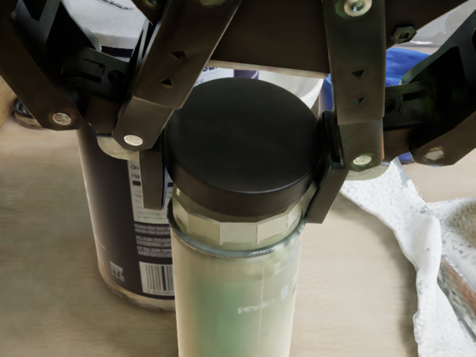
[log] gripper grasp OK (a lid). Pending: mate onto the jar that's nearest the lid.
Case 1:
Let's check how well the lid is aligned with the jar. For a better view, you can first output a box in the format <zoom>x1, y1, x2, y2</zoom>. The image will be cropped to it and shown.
<zoom>130, 20, 390, 280</zoom>
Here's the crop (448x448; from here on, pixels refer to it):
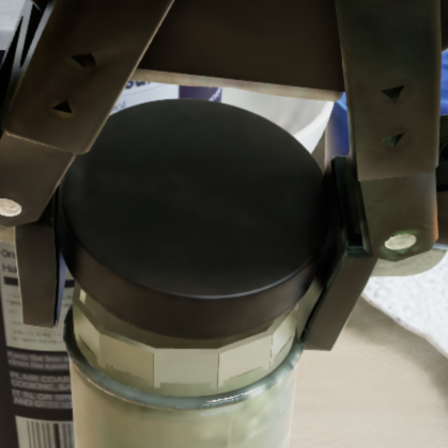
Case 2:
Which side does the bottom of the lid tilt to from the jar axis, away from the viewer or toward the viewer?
Away
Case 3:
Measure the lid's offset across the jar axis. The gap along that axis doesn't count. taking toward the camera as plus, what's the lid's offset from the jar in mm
-2.7 mm
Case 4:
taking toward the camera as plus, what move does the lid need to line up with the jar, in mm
+2.7 mm
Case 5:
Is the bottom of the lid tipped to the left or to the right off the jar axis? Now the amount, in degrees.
5° left
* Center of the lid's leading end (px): (190, 231)
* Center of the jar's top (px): (184, 283)
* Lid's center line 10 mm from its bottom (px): (196, 195)
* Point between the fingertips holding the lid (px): (178, 304)
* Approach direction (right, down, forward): [-0.02, 0.83, 0.56]
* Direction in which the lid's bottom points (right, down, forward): [-0.11, 0.62, 0.78]
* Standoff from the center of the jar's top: 10.3 mm
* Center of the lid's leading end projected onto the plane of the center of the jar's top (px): (189, 276)
